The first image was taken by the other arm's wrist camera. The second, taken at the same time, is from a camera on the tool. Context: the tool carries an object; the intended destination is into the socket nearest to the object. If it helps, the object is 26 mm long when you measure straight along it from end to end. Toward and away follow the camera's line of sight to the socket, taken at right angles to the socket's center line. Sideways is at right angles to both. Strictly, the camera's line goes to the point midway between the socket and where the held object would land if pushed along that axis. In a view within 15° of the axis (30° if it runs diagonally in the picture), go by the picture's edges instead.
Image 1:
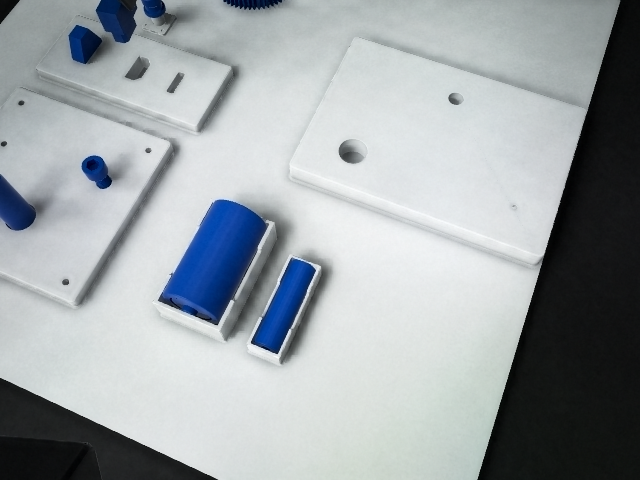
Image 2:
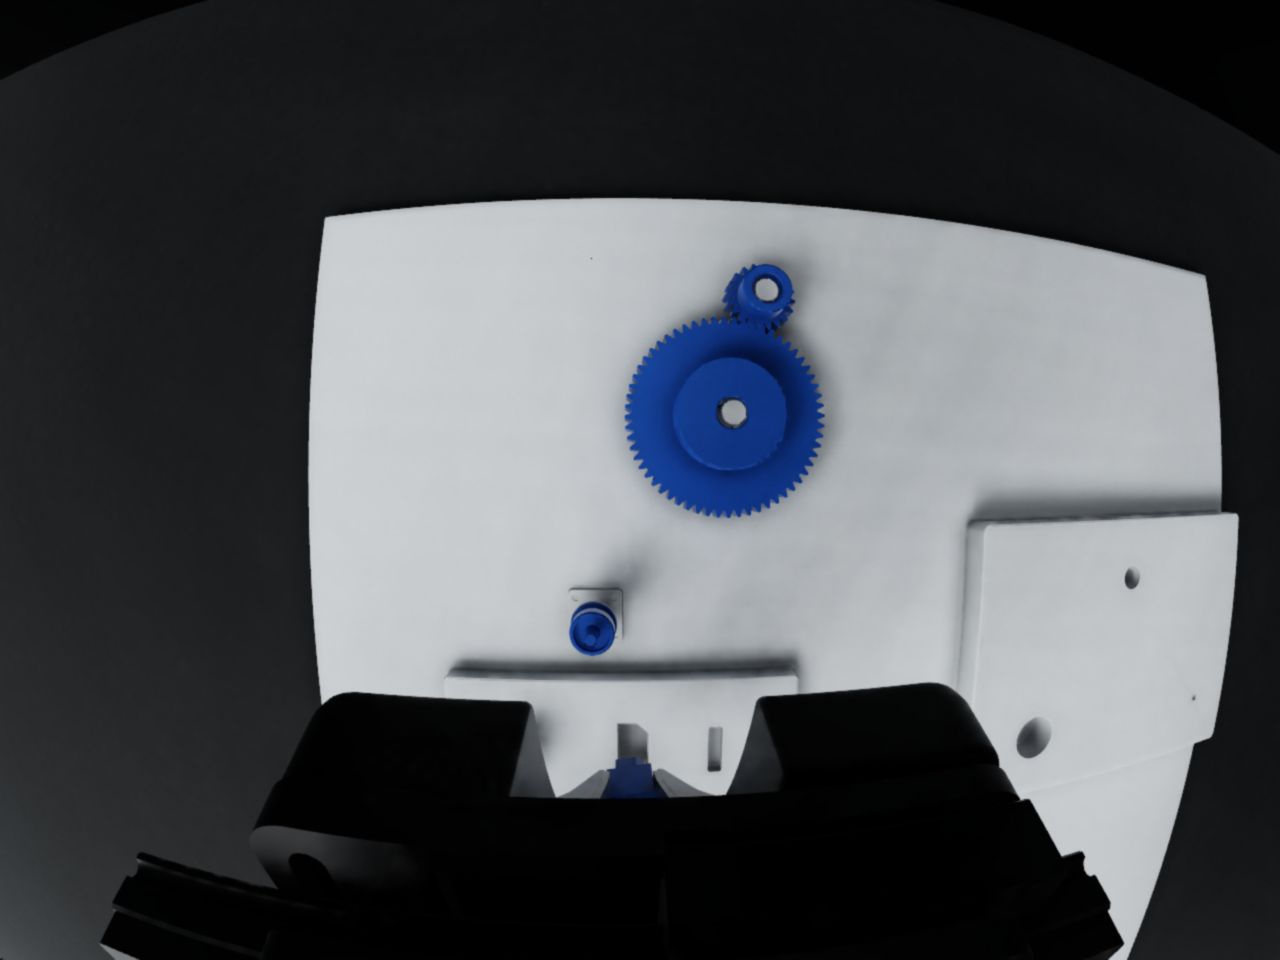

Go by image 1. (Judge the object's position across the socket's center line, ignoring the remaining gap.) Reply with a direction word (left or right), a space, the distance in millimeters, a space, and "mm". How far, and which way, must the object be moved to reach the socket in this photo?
left 1.6 mm
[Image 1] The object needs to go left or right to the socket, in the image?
Left
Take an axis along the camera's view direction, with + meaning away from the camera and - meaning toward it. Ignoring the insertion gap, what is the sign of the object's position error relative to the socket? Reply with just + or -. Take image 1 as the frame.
+
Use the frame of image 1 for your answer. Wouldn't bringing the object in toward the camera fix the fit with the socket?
Yes
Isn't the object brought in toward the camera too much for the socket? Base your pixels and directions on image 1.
No
